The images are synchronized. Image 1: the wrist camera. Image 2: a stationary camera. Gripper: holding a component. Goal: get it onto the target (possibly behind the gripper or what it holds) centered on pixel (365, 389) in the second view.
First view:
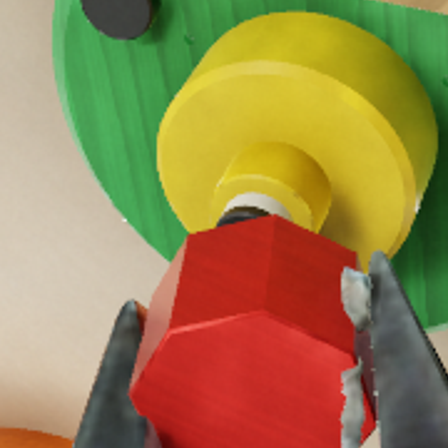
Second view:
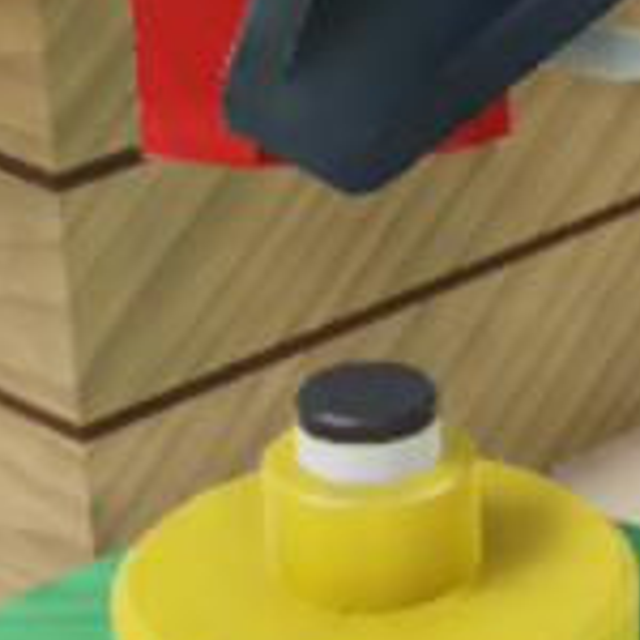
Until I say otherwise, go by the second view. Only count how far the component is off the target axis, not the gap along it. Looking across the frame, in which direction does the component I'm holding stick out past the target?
To the left.

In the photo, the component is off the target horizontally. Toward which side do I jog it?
The right side

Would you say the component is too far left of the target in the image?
Yes

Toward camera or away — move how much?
6.4 mm toward the camera.

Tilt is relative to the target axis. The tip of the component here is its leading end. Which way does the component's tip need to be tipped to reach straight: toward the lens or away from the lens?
Away from the lens, by 14°.

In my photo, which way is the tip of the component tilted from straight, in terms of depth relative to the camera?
Toward the camera

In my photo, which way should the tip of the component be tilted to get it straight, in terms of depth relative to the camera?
Away from the camera
